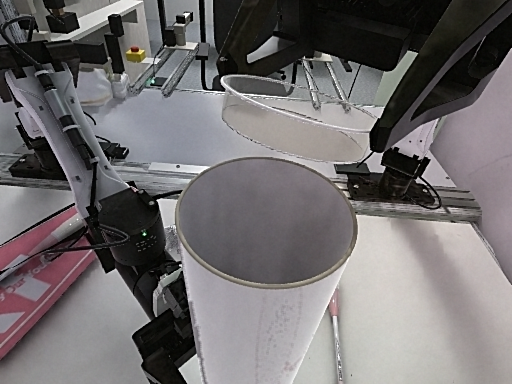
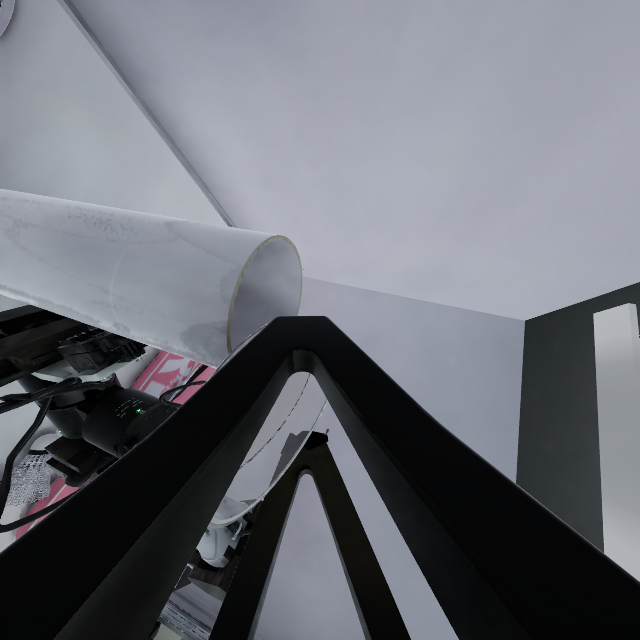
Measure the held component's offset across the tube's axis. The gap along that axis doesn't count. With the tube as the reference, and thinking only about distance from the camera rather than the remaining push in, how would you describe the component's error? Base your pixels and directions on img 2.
Closer to the camera than the target

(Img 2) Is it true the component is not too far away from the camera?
Yes

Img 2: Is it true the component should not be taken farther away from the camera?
No

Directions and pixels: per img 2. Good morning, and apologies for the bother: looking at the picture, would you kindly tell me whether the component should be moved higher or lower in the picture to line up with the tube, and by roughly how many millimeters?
Higher, by 33.3 mm

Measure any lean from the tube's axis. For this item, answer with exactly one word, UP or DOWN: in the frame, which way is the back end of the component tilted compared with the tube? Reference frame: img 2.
DOWN

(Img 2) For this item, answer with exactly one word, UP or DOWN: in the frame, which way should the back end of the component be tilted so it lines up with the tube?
UP

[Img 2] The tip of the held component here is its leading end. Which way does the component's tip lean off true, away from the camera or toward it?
Away

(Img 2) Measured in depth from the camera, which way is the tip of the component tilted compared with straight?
Away from the camera

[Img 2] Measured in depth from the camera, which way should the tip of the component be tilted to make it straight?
Toward the camera
